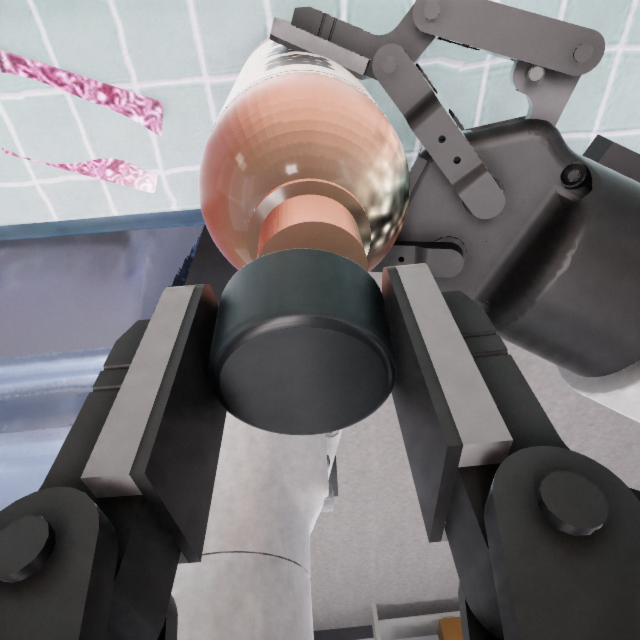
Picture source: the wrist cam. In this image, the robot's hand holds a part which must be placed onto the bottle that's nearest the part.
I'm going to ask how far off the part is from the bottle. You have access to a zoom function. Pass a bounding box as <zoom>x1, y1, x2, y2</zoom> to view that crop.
<zoom>130, 120, 470, 460</zoom>
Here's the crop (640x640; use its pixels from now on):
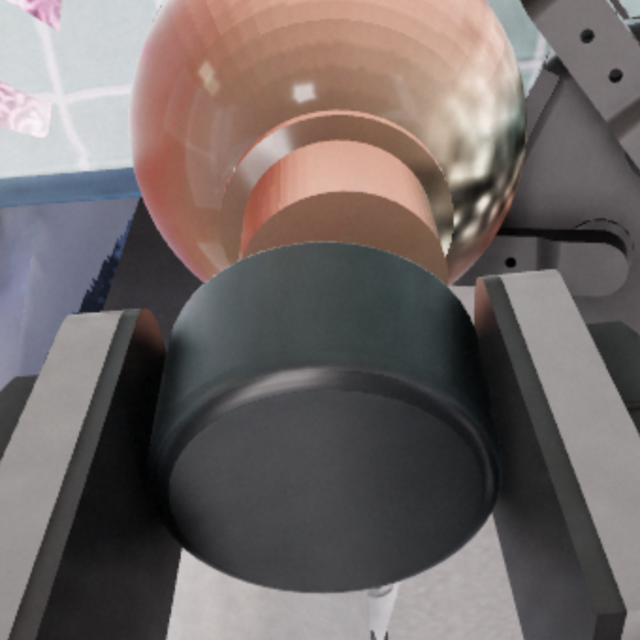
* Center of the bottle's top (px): [343, 288]
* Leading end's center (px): [325, 371]
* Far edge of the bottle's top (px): [348, 371]
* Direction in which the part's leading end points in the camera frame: [-0.04, -0.67, 0.74]
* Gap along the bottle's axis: 18.1 mm
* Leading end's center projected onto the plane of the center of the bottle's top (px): [320, 275]
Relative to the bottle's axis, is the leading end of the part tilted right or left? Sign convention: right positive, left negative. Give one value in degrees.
1
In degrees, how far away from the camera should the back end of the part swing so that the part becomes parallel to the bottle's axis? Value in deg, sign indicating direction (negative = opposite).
-3
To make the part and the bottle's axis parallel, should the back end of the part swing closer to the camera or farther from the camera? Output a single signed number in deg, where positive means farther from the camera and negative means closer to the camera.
-3
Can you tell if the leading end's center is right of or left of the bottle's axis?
Left
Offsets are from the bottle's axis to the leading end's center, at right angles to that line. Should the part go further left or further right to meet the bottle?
right
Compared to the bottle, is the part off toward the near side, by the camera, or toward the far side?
Toward the near side, 2.1 mm.
